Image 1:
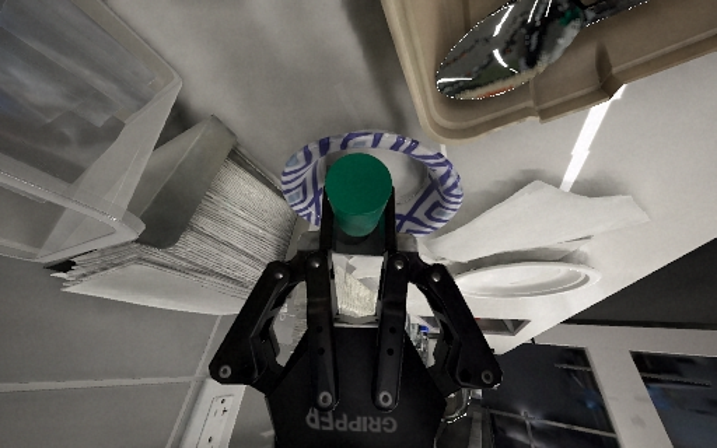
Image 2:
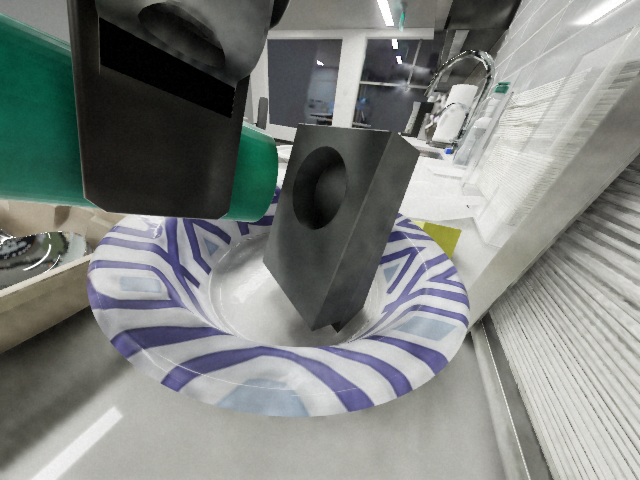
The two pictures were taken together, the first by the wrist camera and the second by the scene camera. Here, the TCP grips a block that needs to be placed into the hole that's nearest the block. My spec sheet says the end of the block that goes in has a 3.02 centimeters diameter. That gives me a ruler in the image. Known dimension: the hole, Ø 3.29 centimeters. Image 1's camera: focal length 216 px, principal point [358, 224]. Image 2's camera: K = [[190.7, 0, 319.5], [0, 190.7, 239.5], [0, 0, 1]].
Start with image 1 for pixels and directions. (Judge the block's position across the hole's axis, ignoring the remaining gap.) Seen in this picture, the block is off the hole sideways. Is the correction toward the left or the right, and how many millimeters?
Toward the left, 4 mm
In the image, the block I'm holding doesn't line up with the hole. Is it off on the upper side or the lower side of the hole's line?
upper
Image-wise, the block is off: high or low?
High
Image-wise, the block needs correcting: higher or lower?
Lower
